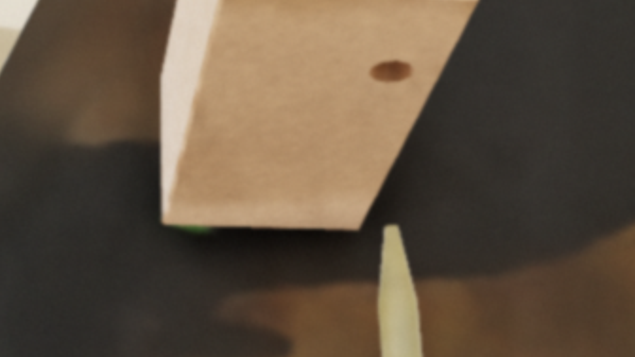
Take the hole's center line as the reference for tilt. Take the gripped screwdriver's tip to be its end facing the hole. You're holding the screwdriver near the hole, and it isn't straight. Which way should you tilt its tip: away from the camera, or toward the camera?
away
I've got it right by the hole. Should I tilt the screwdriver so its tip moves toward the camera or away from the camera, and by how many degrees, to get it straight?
Tip away from the camera, 13°
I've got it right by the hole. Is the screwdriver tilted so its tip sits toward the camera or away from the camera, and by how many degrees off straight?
Tip toward the camera, 13°
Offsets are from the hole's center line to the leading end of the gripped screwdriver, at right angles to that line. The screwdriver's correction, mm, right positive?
2.0 mm
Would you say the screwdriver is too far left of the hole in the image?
Yes
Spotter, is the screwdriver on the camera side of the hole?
Yes
